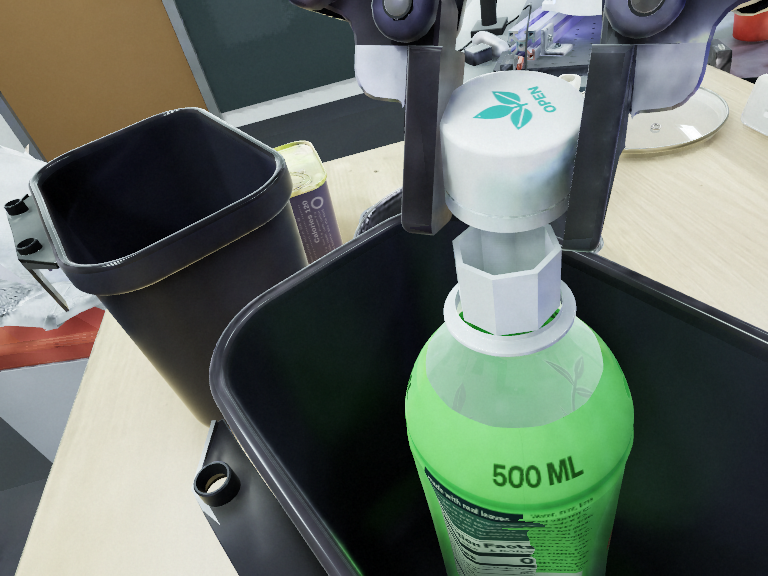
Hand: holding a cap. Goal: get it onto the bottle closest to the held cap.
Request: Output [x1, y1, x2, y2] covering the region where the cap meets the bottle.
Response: [300, 30, 640, 370]
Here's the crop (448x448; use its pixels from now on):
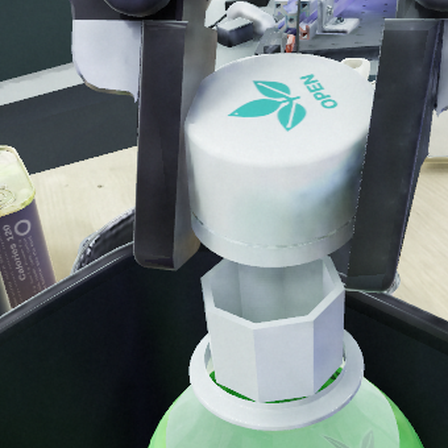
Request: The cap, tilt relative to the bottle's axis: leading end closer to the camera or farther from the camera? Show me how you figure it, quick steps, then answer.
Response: Leading end at (274, 208)
20 mm back along its center line: (277, 106)
If it were straight, that would be at (269, 96)
The difference has a component of 8.9 px closer to the camera
At about 2.67 px/mm, that's 8.9 / 2.67 = 3.3 mm
Its top leans asin(3.3 / 20) = 9° that way, so its leading end points farther from the camera
=> farther
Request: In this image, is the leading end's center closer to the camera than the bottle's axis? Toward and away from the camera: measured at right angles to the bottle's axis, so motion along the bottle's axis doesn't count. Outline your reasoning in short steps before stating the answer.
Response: Leading end at (274, 208), bottle at (269, 283)
Gap along the axis ≈ 8.4 mm
Pushed straight on, it lands at (276, 247)
Its miss has a component of 34.8 px farther from the camera
Scale that way ≈ 3.31 px/mm
Offset = 34.8 / 3.31 = 10.5 mm
=> no
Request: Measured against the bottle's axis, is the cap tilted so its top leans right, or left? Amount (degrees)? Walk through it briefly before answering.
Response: Leading end at (274, 208)
20 mm back along its center line: (277, 106)
If it were straight, that would be at (269, 96)
The difference has a component of 7.6 px right
At about 6.7 px/mm, that's 7.6 / 6.7 = 1.1 mm
Its top leans asin(1.1 / 20) = 3° that way, so its leading end points left
=> 3 degrees right
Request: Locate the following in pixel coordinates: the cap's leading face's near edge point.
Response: (276, 268)
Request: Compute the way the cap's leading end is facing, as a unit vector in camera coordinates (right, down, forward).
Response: [0.16, 0.63, 0.76]
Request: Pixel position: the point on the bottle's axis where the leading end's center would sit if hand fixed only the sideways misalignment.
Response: (267, 242)
